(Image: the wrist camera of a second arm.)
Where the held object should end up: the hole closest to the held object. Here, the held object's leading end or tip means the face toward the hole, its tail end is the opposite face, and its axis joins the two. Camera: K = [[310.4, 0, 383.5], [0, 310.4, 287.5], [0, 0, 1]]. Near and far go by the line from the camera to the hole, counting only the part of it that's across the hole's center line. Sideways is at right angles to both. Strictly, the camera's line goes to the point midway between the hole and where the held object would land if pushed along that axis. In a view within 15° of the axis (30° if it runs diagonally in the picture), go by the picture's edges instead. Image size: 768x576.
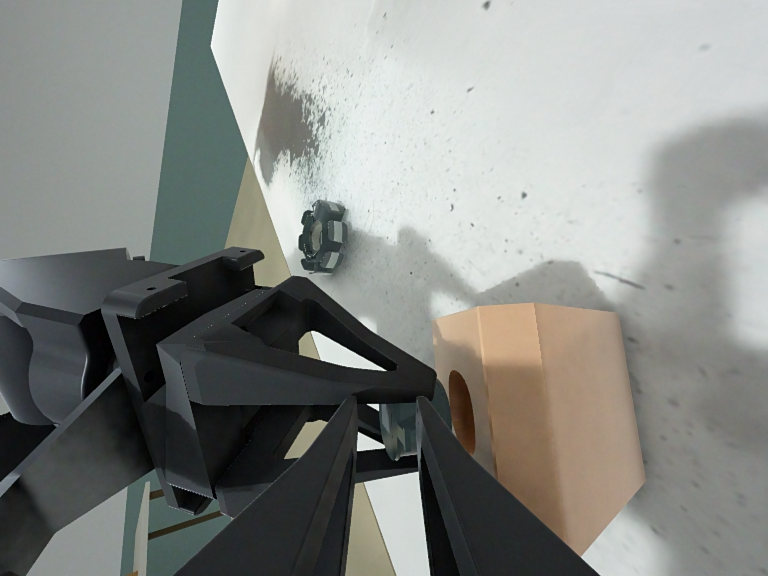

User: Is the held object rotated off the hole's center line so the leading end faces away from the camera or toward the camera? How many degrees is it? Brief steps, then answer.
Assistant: If it were straight, the held object would be seen about 80° from end-on
It's seen about 71° from end-on
Its tail end leans 80 - 71 = 9° toward the camera, so its leading end points away from the camera
Final answer: away, 9 degrees

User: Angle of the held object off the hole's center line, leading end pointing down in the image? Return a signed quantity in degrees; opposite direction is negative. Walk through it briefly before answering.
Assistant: Leading end at (435, 411)
20 mm back along its center line: (387, 416)
If it were straight, that would be at (386, 415)
The difference has a component of 1.4 px down in the image
At about 2.72 px/mm, that's 1.4 / 2.72 = 0.5 mm
Its tail end leans asin(0.5 / 20) = 1° that way, so its leading end points up in the image
Final answer: -1

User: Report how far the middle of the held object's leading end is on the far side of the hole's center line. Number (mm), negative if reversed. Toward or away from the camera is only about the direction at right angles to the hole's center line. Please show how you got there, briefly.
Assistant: Leading end at (435, 411), hole at (460, 409)
Gap along the axis ≈ 8.2 mm
Pushed straight in, it lands at (455, 409)
Its miss has a component of 4.8 px away from the camera
Scale that way ≈ 0.6 px/mm
Offset = 4.8 / 0.6 = 8.0 mm
Final answer: +8.0

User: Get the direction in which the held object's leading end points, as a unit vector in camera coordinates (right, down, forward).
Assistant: [0.98, -0.02, 0.21]
